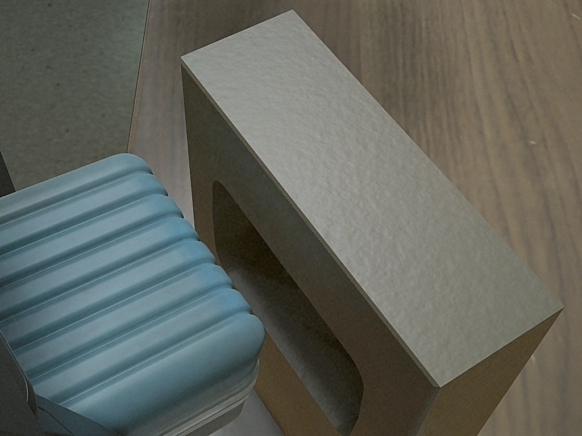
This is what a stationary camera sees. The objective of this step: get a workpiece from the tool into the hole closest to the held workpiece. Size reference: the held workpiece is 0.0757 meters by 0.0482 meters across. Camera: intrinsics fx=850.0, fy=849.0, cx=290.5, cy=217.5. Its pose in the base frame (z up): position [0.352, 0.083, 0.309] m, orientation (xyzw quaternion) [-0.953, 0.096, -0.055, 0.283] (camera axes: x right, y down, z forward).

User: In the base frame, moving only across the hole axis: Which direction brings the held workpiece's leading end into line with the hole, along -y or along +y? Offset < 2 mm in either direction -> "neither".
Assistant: -y

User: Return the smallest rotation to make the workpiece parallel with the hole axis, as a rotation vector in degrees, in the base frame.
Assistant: [3, -8, -1]

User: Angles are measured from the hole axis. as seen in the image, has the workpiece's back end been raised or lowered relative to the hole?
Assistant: it's been raised.

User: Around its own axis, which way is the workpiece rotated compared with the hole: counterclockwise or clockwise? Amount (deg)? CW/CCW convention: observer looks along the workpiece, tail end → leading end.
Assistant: 1 degree clockwise

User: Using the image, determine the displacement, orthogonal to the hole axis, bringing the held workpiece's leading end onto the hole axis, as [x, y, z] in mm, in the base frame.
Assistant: [6.5, -16.9, -7.6]

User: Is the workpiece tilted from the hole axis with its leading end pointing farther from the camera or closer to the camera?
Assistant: farther

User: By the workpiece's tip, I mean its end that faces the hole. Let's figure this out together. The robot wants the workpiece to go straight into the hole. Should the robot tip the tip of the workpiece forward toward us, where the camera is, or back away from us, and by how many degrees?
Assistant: Forward toward us, 8 degrees.

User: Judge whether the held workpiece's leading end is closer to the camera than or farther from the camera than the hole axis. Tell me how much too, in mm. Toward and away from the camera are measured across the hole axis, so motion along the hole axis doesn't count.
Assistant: 0.6 mm farther

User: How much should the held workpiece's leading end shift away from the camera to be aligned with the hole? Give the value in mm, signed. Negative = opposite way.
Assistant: -0.6

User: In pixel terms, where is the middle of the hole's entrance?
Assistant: (280, 309)

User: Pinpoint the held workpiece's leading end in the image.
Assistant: (200, 276)

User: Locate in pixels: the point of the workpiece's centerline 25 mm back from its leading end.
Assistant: (122, 313)

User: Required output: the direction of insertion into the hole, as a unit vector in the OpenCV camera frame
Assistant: [0.83, -0.44, 0.34]

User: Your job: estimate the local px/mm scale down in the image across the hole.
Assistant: 3.4

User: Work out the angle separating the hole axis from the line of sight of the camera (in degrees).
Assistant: 74

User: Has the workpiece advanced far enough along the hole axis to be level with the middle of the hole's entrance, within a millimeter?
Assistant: no

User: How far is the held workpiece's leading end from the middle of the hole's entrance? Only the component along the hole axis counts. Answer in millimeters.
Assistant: 16.0 mm

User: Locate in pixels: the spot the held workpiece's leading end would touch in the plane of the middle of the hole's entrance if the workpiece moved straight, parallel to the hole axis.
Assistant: (247, 251)
